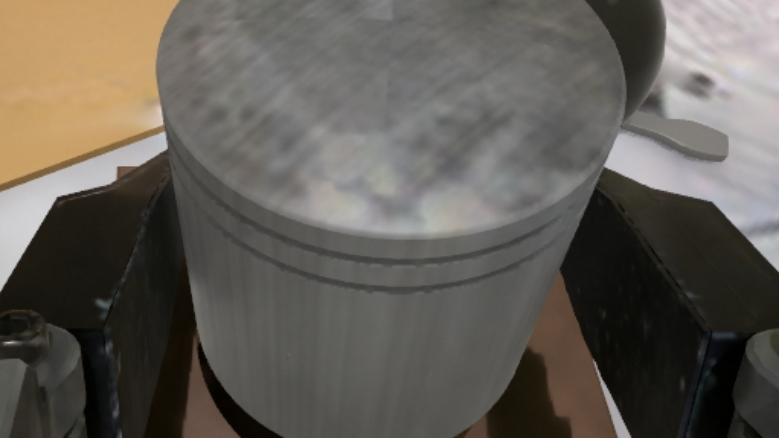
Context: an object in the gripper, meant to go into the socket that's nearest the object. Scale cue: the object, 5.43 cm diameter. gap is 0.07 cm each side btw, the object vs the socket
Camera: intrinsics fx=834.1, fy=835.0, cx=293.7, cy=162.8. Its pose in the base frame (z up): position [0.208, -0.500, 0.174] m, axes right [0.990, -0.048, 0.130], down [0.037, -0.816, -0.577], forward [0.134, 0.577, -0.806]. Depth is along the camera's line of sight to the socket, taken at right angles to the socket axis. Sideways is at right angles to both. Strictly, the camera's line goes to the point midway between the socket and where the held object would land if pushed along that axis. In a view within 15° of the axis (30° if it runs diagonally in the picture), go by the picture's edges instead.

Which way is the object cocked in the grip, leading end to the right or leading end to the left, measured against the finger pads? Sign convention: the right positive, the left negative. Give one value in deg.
0
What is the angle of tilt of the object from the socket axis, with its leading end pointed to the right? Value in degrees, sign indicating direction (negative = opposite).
9
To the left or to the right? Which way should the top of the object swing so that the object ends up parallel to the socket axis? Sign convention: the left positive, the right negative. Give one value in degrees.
-9
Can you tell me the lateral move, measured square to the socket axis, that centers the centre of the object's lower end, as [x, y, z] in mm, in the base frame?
[1.5, 2.5, 0.0]
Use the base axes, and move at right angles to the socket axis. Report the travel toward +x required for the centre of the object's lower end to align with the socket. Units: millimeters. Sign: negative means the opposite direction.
1.5
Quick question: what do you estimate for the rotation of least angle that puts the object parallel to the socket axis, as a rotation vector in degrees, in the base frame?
[6, 7, 0]
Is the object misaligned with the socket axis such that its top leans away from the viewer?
yes
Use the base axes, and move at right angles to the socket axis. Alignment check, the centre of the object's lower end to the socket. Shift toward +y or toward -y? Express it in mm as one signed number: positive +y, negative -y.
2.5
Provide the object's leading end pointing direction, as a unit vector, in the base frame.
[0.12, -0.10, -0.99]
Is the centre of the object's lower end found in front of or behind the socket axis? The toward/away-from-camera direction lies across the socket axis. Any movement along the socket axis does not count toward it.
in front
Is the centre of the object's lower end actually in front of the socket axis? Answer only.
yes
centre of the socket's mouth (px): (345, 332)
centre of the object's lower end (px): (359, 296)
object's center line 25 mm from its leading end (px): (370, 202)
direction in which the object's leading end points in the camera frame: [0.00, 0.66, 0.75]
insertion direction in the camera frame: [-0.13, 0.58, 0.81]
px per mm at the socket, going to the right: 5.4
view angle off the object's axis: 32°
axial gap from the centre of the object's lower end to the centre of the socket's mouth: 20.0 mm
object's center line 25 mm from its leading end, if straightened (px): (393, 216)
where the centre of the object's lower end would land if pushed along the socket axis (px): (338, 345)
